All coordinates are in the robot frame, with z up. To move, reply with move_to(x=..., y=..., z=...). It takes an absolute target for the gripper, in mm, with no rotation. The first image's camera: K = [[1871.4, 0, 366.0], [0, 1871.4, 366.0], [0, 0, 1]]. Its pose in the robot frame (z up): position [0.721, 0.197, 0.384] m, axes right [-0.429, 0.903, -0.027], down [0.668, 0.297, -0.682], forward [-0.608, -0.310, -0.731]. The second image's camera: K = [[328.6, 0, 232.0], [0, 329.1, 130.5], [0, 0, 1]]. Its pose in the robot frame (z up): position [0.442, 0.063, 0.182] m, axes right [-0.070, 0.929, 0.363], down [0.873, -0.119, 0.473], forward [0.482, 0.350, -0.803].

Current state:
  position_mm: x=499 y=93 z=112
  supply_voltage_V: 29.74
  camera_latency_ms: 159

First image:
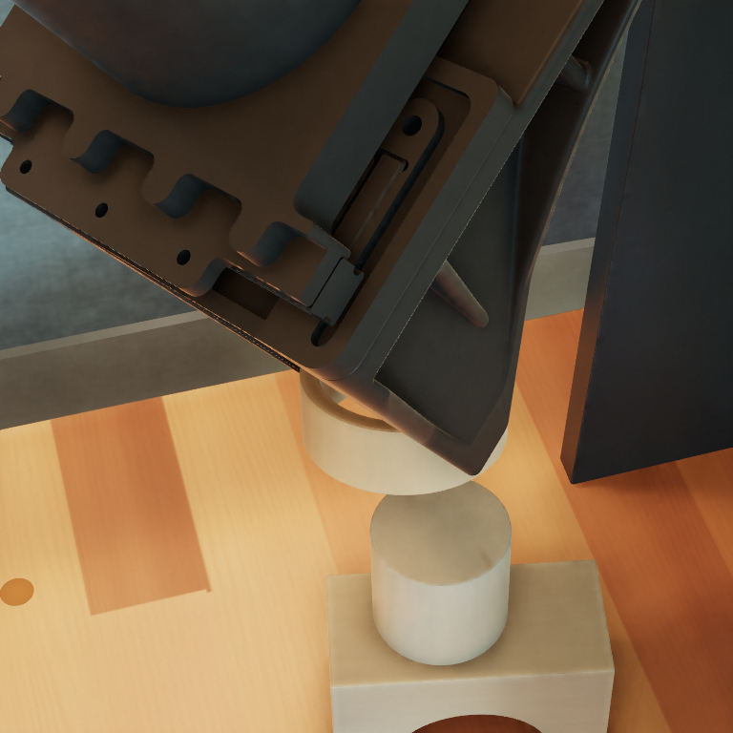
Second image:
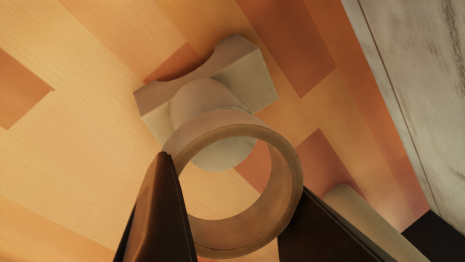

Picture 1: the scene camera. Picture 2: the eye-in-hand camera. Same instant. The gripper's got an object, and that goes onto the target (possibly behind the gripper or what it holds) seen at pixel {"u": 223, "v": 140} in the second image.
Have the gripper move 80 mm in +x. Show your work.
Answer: Now at x=499 y=93 z=112
Move by x=80 y=0 z=0
x: 499 + 80 = 579
y: 93 + 0 = 93
z: 112 + 0 = 112
Final answer: move_to(x=579, y=93, z=112)
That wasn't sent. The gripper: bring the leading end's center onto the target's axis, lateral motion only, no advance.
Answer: move_to(x=502, y=102, z=112)
